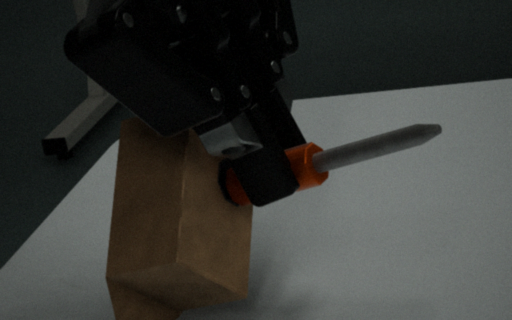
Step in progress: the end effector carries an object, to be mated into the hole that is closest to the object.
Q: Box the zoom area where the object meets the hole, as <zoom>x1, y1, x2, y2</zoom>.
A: <zoom>210, 70, 410, 270</zoom>
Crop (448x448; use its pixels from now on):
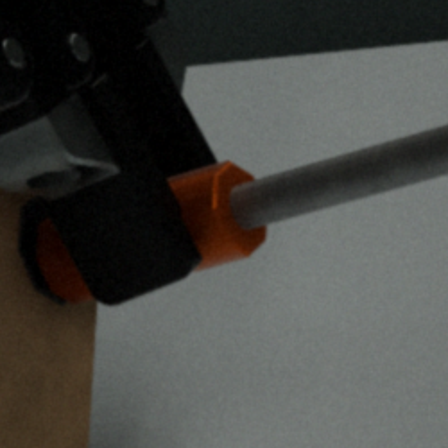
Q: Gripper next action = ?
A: Move the object 2 mm up in the image and 1 mm away from the camera. Then push it straight in.
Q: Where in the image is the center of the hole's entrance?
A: (51, 248)
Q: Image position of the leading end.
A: (61, 258)
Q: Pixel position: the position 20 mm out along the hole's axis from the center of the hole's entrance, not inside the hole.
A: (142, 226)
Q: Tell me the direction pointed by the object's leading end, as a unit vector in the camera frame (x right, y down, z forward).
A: [-0.79, 0.23, 0.57]
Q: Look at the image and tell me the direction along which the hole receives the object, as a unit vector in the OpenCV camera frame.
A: [-0.81, 0.20, 0.55]
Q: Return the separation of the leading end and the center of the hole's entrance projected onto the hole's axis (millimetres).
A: 2
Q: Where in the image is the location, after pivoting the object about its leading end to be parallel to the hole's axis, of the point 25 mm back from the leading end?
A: (175, 231)
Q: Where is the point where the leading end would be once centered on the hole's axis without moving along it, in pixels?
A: (61, 245)
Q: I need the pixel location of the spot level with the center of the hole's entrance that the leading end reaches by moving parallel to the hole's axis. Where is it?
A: (51, 261)
